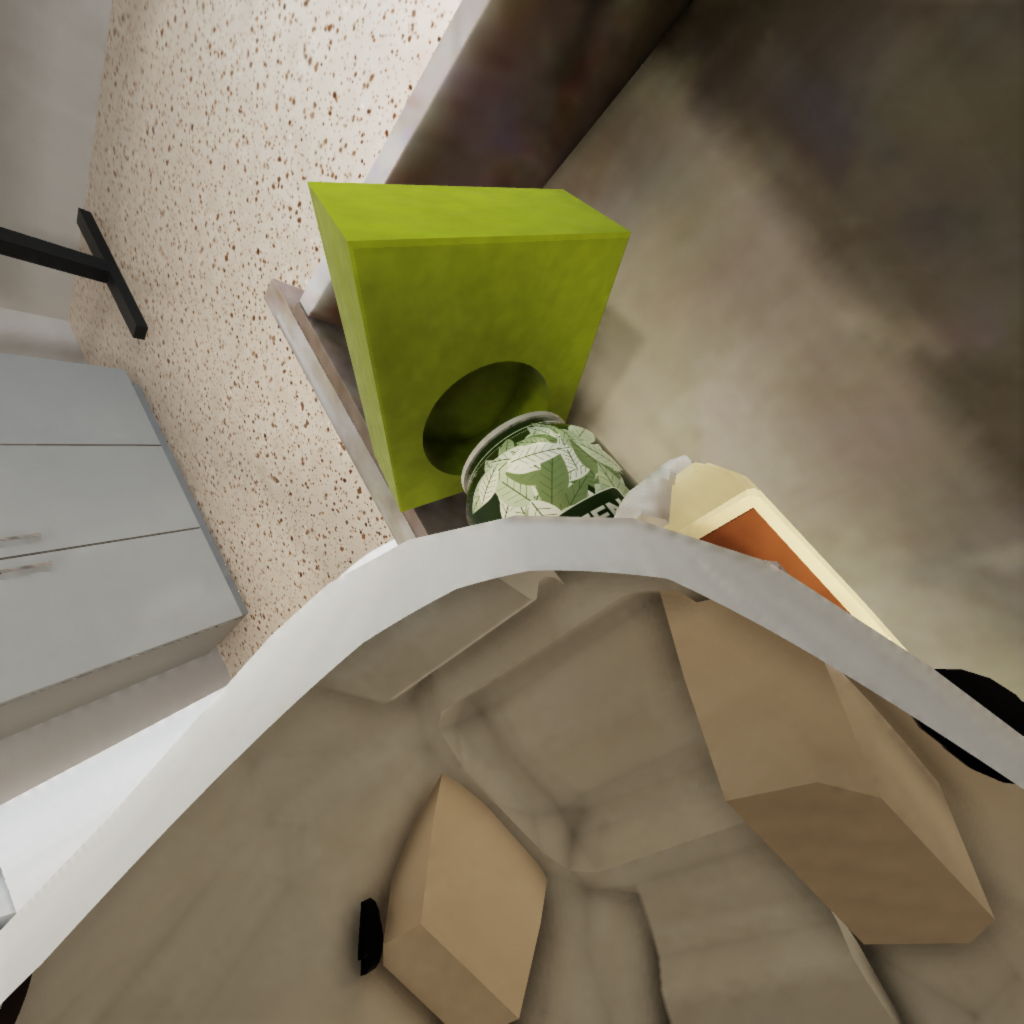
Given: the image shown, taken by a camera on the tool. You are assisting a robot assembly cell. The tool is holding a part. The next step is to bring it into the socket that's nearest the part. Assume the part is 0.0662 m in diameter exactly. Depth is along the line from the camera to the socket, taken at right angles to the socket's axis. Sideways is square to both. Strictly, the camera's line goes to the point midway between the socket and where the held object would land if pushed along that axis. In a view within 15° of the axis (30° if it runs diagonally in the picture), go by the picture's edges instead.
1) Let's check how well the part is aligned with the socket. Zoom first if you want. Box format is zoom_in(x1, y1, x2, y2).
zoom_in(360, 260, 670, 570)
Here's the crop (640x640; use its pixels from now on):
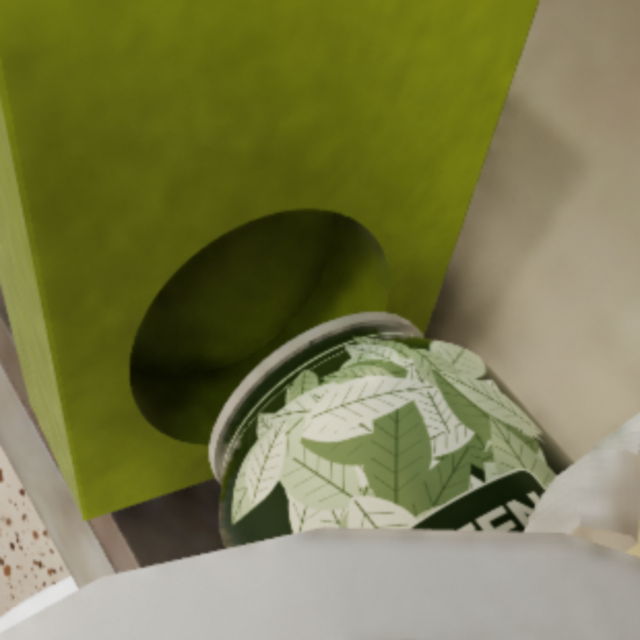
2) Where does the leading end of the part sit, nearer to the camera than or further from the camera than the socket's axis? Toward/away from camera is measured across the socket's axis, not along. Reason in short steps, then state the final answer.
Leading end at (319, 410), socket at (267, 342)
Gap along the axis ≈ 27.5 mm
Pushed straight in, it lands at (263, 331)
Its miss has a component of 11.6 px nearer to the camera
Scale that way ≈ 2.76 px/mm
Offset = 11.6 / 2.76 = 4.2 mm
Final answer: nearer
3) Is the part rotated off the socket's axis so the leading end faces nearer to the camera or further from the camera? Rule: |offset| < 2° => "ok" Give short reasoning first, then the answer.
If it were straight, the part would be seen about 57° from end-on
It's seen about 58° from end-on
Its tail end leans 58 - 57 = 1° further from the camera, so its leading end points nearer to the camera
Final answer: ok
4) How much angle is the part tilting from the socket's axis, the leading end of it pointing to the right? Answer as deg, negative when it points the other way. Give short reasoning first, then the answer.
Leading end at (319, 410)
30 mm back along its center line: (392, 513)
If it were straight, that would be at (391, 511)
The difference has a component of 0.0 px to the right
At about 4.93 px/mm, that's 0.0 / 4.93 = 0.0 mm
Its tail end leans asin(0.0 / 30) = 0° that way
Final answer: 0
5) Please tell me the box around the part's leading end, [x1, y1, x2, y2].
[208, 309, 423, 492]
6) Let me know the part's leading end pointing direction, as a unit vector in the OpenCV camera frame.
[-0.49, -0.76, 0.42]
